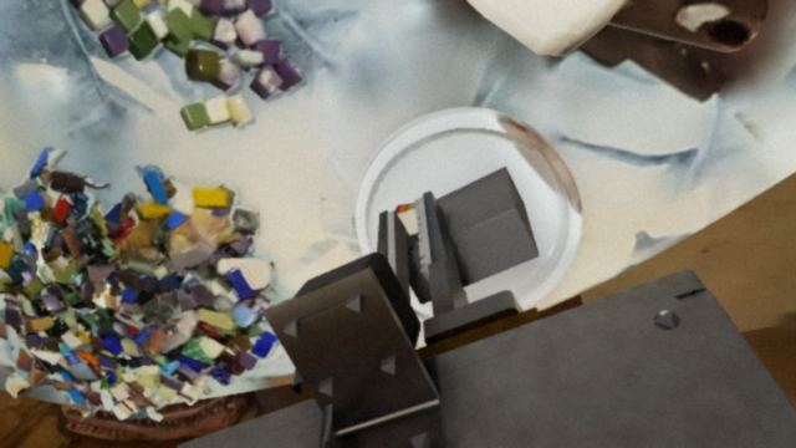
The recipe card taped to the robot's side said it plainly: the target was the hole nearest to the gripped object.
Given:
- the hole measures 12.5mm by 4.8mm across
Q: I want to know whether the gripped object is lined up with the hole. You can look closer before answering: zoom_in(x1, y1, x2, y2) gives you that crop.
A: zoom_in(370, 150, 500, 280)
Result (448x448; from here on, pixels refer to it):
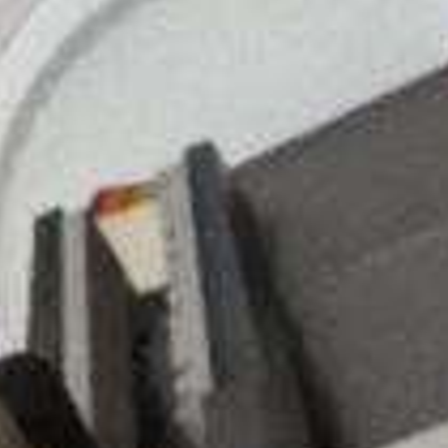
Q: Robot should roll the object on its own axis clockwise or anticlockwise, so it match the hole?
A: anticlockwise
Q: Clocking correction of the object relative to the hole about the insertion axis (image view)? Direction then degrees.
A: CCW 23 deg
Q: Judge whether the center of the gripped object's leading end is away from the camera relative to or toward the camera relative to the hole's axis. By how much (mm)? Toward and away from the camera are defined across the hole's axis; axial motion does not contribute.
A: away, 2.3 mm
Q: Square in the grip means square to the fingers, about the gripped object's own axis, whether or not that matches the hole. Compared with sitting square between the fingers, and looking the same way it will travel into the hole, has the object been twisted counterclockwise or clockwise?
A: clockwise
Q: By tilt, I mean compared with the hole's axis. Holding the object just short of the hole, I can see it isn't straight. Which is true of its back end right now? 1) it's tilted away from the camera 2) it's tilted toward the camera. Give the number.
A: 2
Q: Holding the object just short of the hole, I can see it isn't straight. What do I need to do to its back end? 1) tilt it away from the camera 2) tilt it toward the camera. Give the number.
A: 1
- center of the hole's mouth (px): [177, 323]
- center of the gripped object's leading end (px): [180, 279]
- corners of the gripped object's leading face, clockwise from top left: [146, 273], [226, 264], [216, 286], [135, 294]
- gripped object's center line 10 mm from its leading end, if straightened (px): [142, 211]
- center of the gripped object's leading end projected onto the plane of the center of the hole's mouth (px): [195, 306]
